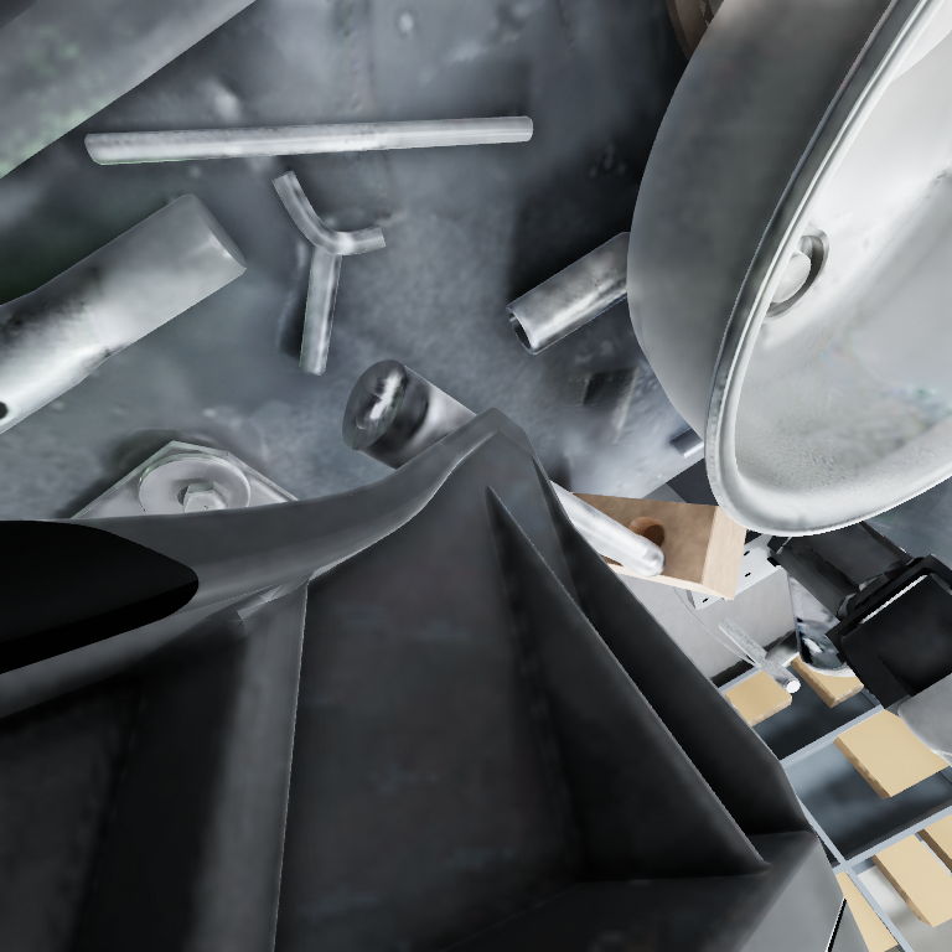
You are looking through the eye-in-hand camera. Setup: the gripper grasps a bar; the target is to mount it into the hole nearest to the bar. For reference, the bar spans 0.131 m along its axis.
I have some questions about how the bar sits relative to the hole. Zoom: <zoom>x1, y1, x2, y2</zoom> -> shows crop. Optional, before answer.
<zoom>550, 480, 710, 640</zoom>
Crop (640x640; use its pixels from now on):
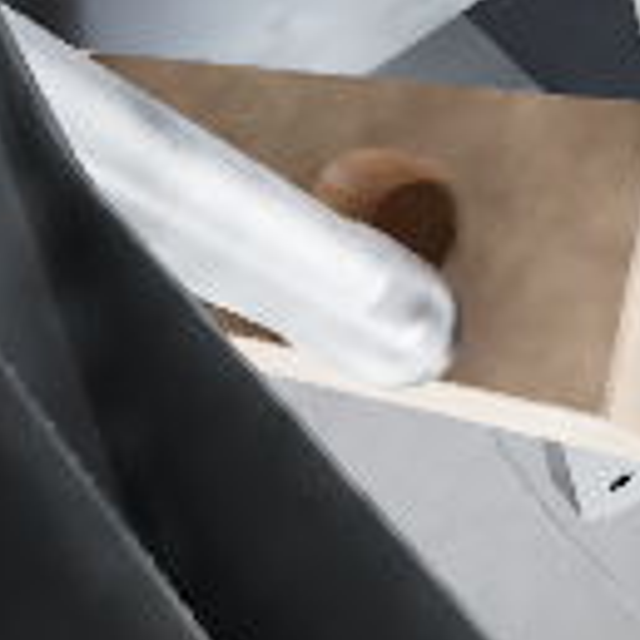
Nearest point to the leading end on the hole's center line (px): (365, 210)
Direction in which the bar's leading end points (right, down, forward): [0.64, 0.34, 0.69]
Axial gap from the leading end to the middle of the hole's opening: 2.9 mm
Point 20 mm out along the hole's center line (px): (278, 162)
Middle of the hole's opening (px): (379, 218)
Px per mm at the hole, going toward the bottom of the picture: 10.1

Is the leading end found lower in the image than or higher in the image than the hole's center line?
Lower

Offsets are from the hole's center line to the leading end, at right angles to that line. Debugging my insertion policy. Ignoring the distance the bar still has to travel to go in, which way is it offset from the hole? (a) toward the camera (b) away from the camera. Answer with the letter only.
a

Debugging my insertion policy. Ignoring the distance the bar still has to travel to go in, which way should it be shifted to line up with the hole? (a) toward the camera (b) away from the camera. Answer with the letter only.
b
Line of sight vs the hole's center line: 29.7°
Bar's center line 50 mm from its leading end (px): (141, 176)
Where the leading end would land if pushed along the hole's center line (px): (403, 323)
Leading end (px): (389, 316)

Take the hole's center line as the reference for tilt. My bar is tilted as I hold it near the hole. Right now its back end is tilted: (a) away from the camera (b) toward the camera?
b

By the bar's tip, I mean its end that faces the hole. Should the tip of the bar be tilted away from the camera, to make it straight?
No
